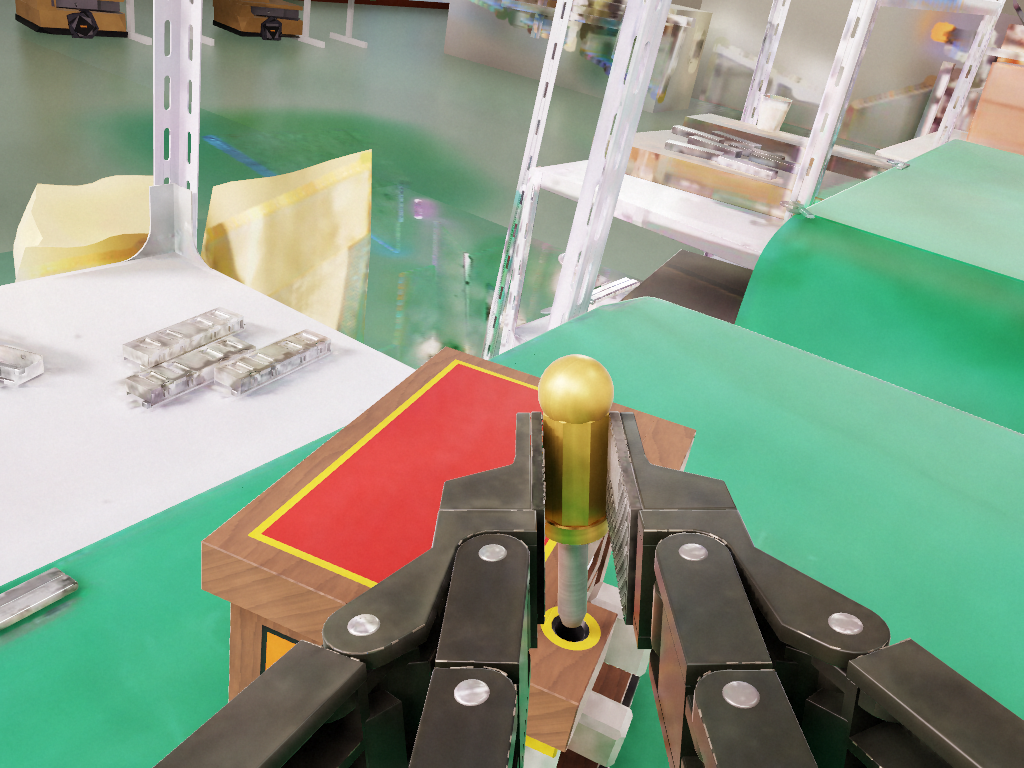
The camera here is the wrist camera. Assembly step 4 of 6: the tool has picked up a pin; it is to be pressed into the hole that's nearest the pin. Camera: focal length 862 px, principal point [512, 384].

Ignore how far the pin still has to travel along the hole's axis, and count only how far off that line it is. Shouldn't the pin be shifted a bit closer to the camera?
No
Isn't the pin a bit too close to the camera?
Yes
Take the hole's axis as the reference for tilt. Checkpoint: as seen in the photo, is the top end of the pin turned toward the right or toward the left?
left
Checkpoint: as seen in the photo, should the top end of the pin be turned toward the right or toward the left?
right
